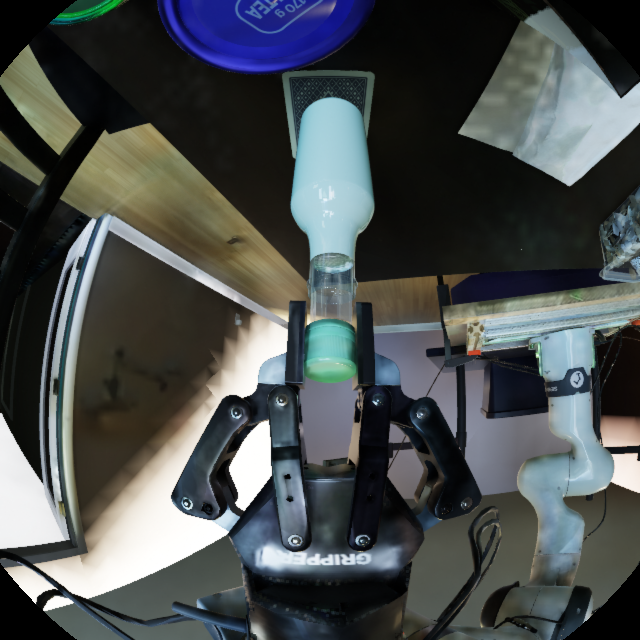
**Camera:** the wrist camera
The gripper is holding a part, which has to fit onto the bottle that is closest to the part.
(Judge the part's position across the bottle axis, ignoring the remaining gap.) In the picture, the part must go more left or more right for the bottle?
More right
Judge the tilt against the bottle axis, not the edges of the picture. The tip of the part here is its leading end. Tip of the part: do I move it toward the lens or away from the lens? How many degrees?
Toward the lens, 20°
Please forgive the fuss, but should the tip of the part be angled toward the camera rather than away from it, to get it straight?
Yes
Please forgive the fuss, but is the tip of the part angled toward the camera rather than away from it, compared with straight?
No
